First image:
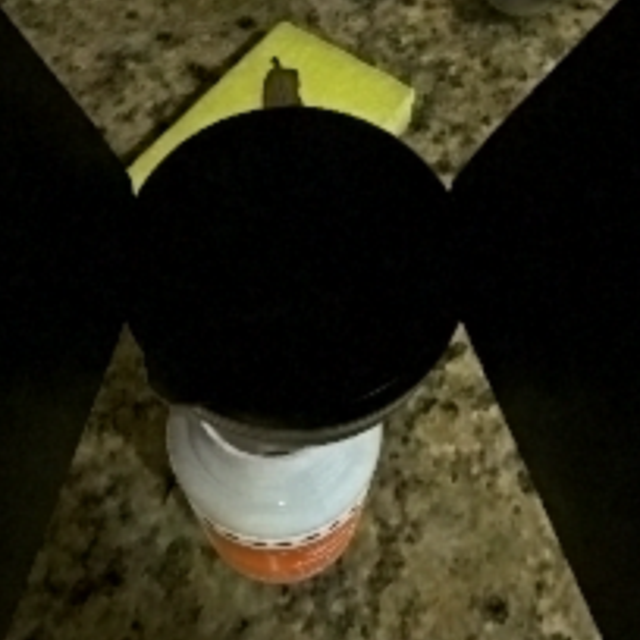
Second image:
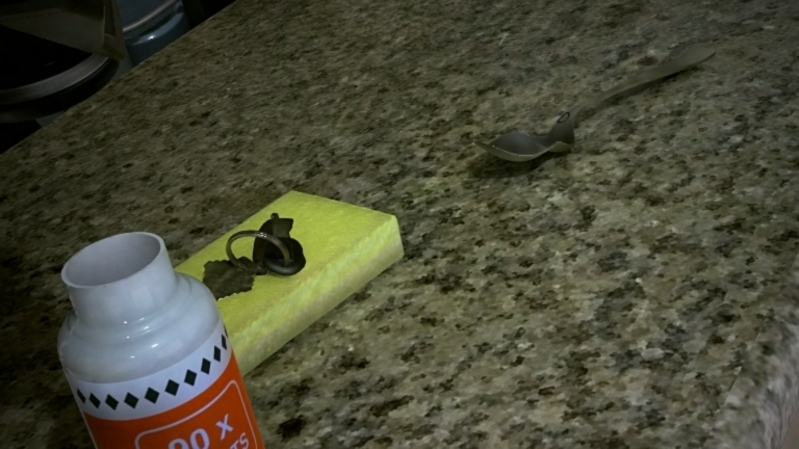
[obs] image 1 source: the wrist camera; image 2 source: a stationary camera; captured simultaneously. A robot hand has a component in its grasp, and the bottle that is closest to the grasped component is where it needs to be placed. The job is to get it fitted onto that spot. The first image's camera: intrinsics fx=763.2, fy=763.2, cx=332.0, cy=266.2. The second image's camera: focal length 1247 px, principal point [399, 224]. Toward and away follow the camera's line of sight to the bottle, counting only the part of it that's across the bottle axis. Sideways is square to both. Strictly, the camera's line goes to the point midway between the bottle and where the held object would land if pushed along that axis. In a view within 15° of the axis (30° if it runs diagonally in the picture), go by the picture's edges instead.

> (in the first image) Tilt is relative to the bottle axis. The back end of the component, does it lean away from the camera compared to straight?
No
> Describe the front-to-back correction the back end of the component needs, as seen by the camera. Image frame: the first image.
Leaning away from the camera
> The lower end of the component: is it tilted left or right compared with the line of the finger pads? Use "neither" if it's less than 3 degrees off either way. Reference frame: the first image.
neither
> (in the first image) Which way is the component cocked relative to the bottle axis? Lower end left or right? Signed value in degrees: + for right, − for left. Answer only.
0
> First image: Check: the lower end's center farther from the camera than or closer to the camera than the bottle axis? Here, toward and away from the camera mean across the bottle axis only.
Closer
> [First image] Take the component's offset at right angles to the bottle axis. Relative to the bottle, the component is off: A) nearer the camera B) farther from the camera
A
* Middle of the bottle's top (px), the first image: [271, 386]
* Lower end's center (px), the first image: [294, 292]
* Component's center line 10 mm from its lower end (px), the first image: [295, 261]
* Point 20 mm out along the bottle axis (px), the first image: [268, 347]
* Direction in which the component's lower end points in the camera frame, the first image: [-0.05, 0.40, 0.92]
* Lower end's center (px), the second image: [47, 83]
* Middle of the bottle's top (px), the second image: [112, 259]
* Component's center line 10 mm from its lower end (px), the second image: [34, 50]
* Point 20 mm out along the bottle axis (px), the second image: [91, 201]
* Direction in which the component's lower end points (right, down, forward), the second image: [0.20, 0.80, 0.56]
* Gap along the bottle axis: 61.4 mm
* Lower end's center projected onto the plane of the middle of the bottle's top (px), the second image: [118, 275]
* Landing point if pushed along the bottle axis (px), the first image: [296, 436]
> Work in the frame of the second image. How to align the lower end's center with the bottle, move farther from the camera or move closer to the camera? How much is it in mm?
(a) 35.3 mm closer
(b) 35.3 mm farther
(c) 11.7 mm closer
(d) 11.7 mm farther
d
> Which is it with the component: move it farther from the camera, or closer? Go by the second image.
Move it farther from the camera, 11.7 mm.
